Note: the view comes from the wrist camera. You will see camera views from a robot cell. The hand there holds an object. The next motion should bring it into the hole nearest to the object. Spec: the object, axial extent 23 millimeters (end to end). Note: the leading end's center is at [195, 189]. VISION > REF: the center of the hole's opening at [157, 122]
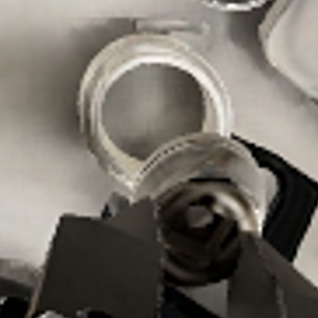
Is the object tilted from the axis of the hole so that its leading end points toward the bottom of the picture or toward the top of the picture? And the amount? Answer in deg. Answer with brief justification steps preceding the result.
Leading end at [195, 189]
20 mm back along its center line: [201, 220]
If it were straight, that would be at [213, 216]
The difference has a component of 3.8 px toward the bottom of the picture
At about 6.94 px/mm, that's 3.8 / 6.94 = 0.5 mm
Its tail end leans asin(0.5 / 20) = 1° that way, so its leading end points toward the top of the picture
Answer: Up, 1°

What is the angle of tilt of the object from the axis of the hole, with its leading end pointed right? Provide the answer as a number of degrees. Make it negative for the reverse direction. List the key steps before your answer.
Leading end at [195, 189]
20 mm back along its center line: [201, 220]
If it were straight, that would be at [213, 216]
The difference has a component of 11.8 px left
At about 7.0 px/mm, that's 11.8 / 7.0 = 1.7 mm
Its tail end leans asin(1.7 / 20) = 5° that way, so its leading end points right
Answer: 5

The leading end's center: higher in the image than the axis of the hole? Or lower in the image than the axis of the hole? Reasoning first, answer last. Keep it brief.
Leading end at [195, 189], hole at [157, 122]
Gap along the axis ≈ 24.6 mm
Pushed straight in, it lands at [177, 163]
Its miss has a component of 41.5 px toward the bottom of the picture
Scale that way ≈ 5.64 px/mm
Offset = 41.5 / 5.64 = 7.4 mm
Answer: Lower
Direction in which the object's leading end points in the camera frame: [0.00, -0.13, 0.99]
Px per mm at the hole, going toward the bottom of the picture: 5.7
